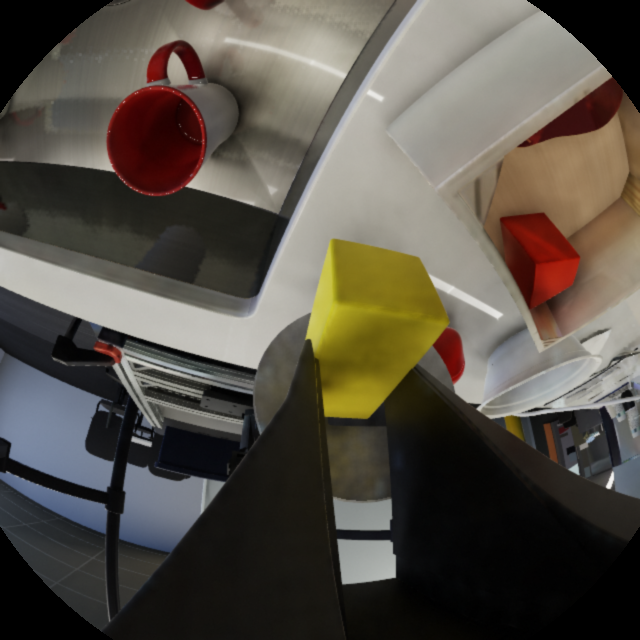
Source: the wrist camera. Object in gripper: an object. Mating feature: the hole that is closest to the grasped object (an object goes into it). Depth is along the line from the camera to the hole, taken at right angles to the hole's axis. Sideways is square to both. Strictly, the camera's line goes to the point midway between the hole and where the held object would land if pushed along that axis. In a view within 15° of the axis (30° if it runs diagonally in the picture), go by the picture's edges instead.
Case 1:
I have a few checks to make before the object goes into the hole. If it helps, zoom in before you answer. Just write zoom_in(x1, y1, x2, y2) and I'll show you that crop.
zoom_in(170, 230, 440, 500)
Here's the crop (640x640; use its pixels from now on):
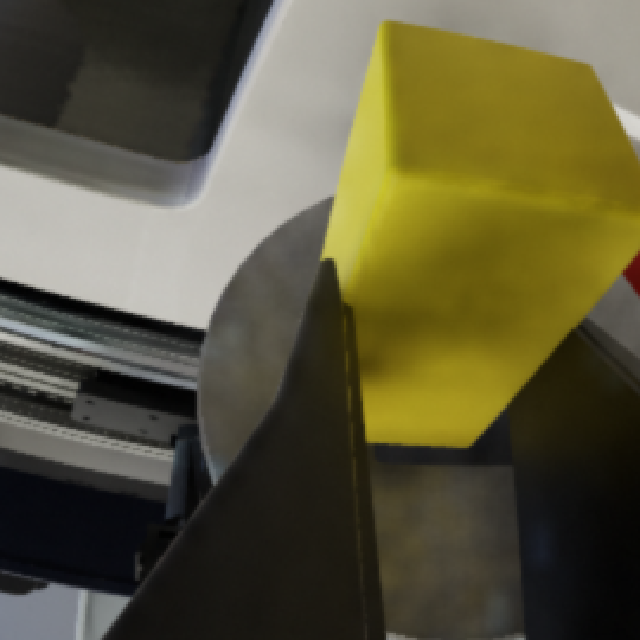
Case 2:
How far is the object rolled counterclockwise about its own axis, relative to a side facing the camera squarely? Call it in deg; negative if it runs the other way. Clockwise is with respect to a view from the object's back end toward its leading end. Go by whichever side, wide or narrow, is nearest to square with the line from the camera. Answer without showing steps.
+24
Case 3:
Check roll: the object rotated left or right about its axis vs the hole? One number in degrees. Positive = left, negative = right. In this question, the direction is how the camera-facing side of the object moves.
0
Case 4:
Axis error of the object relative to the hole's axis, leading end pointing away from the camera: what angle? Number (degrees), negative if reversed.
-7
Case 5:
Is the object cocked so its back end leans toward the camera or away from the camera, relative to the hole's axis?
away
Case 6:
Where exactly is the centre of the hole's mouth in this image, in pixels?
(462, 382)
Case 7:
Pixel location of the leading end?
(388, 370)
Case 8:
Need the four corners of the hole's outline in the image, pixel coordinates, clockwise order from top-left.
(376, 300), (534, 311), (550, 464), (373, 462)
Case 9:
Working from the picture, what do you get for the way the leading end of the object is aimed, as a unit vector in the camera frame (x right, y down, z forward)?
[-0.19, 0.66, 0.72]
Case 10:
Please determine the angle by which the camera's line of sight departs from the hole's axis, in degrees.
27 degrees
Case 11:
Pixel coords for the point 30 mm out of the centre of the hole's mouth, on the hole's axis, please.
(516, 309)
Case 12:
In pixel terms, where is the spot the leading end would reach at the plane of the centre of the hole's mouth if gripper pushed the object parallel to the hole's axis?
(383, 379)
